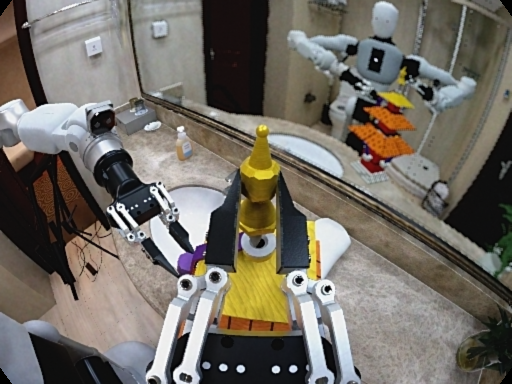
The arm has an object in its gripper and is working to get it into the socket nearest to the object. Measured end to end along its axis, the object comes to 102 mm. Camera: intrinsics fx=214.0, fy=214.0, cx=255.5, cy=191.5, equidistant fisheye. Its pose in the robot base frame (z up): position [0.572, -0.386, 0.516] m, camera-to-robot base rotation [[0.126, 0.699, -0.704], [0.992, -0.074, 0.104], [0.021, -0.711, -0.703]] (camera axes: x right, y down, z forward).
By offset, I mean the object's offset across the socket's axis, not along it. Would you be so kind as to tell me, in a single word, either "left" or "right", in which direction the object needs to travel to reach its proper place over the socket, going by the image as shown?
right
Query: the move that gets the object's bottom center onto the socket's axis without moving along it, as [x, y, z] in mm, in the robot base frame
[-4.0, 3.8, 0.0]
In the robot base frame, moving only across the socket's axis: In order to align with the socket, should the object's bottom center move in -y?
no
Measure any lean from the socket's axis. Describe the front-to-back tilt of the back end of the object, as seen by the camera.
Leaning away from the camera
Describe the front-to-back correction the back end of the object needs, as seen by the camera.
Leaning toward the camera
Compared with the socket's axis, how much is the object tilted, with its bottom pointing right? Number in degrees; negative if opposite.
-1
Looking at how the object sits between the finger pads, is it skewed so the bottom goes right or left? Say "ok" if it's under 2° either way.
ok
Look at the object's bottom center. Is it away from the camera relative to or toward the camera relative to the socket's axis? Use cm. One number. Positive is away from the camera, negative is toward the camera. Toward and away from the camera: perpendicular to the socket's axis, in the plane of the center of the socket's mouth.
-0.5
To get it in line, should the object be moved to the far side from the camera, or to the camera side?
To the far side from the camera, 5 mm.
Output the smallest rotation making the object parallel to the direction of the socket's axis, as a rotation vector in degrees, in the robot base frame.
[2, 4, 0]
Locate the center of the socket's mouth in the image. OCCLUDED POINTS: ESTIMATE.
[258, 241]
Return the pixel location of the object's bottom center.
[254, 245]
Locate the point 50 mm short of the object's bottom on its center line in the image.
[257, 200]
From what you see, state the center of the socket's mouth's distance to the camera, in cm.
17.9 cm
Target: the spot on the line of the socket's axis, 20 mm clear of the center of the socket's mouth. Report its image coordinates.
[259, 227]
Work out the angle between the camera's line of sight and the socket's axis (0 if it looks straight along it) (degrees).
32°
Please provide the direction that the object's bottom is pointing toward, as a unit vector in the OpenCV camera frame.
[-0.04, 0.76, 0.65]
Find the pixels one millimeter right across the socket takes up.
1.2
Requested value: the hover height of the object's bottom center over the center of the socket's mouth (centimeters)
0.1 cm
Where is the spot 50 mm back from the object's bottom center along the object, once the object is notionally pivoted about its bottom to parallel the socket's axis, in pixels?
[256, 204]
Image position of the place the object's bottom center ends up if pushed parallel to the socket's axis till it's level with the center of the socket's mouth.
[254, 245]
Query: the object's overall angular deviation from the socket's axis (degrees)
4°
